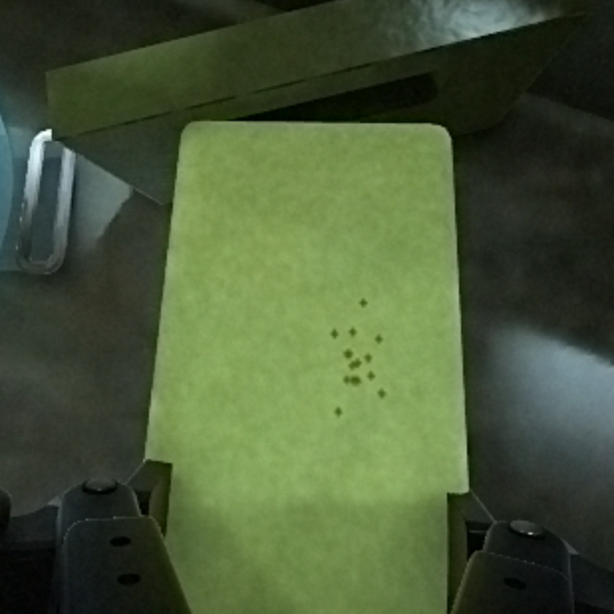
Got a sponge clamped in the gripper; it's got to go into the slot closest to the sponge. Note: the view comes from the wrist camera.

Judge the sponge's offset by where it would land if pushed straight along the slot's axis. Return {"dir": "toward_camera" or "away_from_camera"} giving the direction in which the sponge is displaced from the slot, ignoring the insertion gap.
{"dir": "toward_camera"}
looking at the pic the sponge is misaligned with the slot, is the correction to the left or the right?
to the right
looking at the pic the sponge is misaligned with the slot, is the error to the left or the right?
to the left
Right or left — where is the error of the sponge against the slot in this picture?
Left
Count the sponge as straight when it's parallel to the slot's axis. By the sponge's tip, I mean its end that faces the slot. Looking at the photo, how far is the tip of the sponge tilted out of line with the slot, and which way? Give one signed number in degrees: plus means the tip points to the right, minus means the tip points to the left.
15°
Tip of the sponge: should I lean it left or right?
Left.
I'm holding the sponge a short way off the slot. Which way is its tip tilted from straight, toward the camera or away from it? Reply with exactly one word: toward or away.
away
